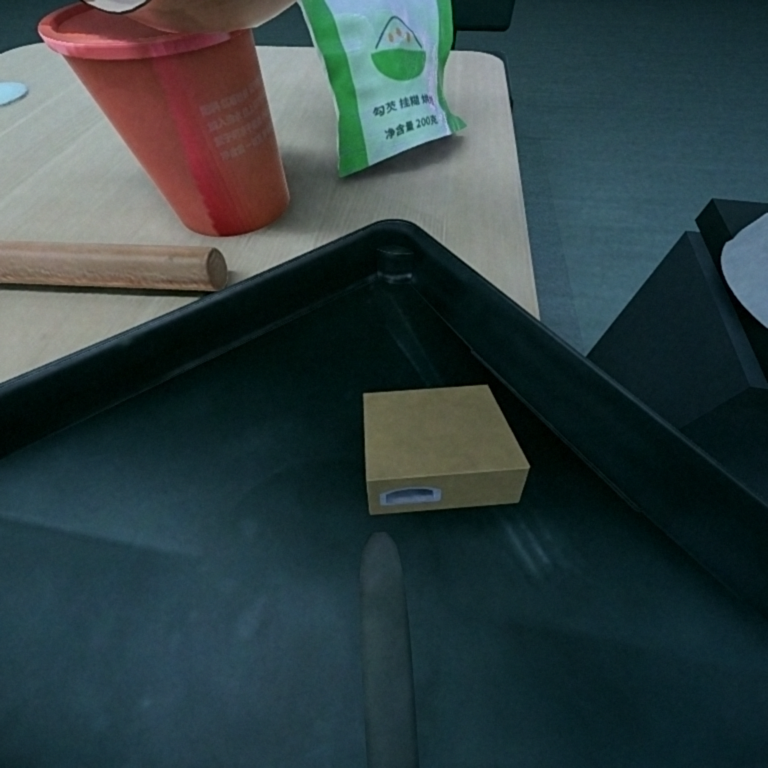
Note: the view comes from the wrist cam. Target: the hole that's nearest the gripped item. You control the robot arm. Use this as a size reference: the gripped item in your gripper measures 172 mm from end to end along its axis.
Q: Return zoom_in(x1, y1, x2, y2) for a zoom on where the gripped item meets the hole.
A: zoom_in(250, 440, 510, 700)
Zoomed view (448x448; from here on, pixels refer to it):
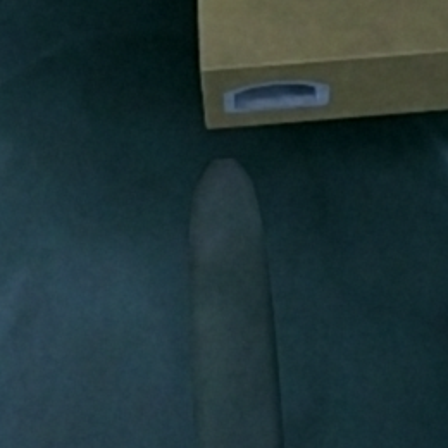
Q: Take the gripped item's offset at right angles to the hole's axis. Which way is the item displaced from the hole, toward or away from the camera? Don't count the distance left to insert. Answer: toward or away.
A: away
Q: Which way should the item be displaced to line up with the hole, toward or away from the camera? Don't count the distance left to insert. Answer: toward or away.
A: toward
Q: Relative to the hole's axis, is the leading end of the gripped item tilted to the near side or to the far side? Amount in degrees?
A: Far side, 10°
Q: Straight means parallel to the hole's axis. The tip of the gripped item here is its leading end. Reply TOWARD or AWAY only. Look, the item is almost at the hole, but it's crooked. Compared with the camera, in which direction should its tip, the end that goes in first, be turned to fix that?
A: TOWARD
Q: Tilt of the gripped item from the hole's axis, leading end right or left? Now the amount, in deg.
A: 0°
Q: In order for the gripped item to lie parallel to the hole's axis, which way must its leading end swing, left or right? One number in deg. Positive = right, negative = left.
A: 0
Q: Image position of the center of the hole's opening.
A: (276, 95)
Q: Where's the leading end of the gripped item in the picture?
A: (222, 163)
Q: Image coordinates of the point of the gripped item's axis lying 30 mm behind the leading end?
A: (234, 373)
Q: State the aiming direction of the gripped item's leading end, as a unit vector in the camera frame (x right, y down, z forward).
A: [-0.06, -0.43, 0.90]
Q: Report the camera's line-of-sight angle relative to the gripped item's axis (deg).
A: 49°
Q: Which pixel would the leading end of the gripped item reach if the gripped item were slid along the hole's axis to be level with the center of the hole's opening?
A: (218, 107)
